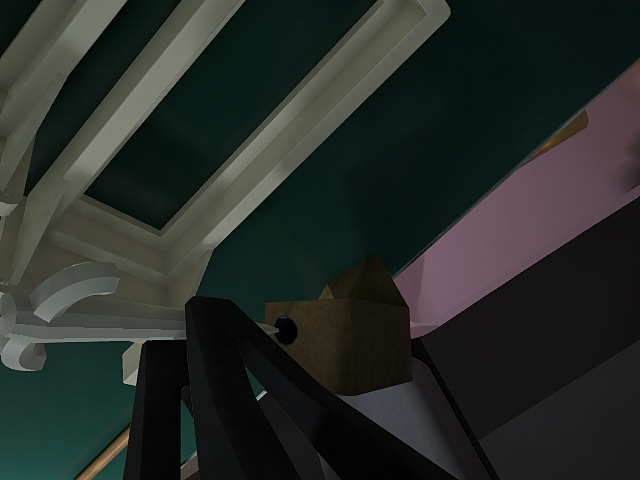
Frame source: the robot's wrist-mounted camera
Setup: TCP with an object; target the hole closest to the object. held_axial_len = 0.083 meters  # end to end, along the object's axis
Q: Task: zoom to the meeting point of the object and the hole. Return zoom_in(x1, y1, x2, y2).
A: zoom_in(230, 280, 330, 380)
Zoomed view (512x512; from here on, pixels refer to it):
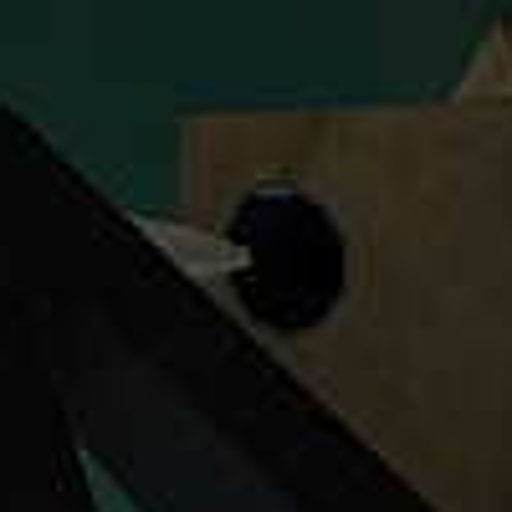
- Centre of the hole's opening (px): (283, 257)
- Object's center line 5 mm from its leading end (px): (198, 254)
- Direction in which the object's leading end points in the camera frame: [0.50, 0.19, 0.84]
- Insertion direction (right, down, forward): [0.48, 0.18, 0.86]
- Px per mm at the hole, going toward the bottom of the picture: 16.0
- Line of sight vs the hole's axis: 33 degrees
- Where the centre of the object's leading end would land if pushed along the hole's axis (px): (261, 257)
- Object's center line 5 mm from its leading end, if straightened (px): (200, 255)
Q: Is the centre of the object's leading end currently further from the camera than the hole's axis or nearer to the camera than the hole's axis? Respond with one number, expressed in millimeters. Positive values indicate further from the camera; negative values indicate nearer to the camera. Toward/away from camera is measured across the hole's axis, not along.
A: +1.6
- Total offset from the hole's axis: 1.6 mm
